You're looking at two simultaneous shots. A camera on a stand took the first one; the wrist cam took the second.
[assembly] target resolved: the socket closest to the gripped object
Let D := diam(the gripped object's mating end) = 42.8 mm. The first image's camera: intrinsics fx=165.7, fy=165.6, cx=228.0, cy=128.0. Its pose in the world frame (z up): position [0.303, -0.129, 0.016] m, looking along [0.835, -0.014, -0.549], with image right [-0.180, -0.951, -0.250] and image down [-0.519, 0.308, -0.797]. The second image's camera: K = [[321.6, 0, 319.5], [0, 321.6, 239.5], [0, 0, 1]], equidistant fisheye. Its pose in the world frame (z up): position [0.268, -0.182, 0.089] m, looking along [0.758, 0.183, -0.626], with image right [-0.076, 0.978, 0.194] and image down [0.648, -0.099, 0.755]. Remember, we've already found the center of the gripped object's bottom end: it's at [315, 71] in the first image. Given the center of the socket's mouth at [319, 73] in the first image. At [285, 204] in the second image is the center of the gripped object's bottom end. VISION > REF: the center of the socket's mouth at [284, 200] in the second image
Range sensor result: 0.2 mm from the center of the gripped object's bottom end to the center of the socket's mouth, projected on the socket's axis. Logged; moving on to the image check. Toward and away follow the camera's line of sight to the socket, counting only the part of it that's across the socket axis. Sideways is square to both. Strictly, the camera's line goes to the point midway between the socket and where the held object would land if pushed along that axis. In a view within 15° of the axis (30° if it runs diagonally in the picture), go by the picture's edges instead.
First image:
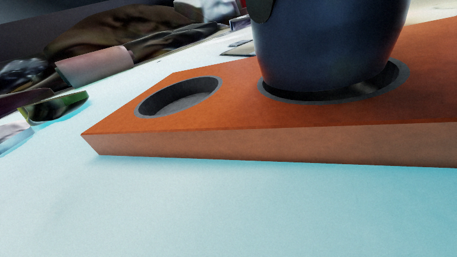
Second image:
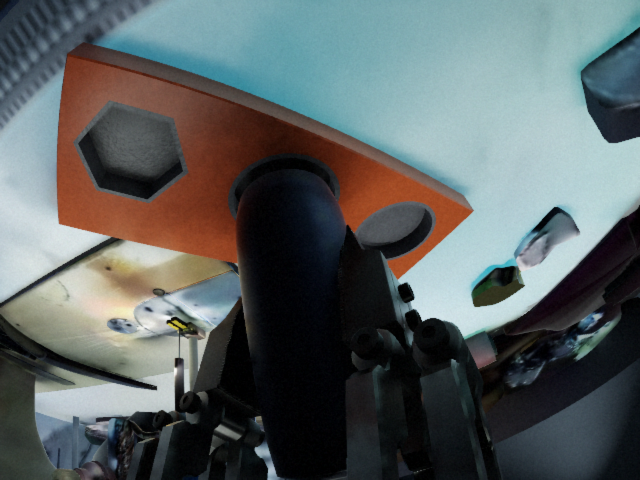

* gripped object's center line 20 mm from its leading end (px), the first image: [317, 12]
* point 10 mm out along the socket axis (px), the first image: [321, 45]
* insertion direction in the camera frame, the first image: [0.25, 0.80, 0.55]
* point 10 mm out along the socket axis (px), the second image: [287, 216]
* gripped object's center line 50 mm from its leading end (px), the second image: [304, 307]
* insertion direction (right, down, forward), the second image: [-0.19, -0.76, 0.63]
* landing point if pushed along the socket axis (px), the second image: [285, 204]
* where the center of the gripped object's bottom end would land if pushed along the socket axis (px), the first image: [314, 72]
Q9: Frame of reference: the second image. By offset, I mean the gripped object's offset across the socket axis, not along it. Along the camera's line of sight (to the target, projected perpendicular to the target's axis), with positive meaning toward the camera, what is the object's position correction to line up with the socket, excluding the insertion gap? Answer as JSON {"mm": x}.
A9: {"mm": 2.3}
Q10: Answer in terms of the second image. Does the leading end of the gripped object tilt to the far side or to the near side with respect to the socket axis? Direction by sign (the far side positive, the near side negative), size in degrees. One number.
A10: 0
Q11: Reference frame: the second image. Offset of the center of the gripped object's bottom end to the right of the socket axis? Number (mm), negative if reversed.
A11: 0.1
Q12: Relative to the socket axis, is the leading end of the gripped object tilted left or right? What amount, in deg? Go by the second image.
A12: 0°
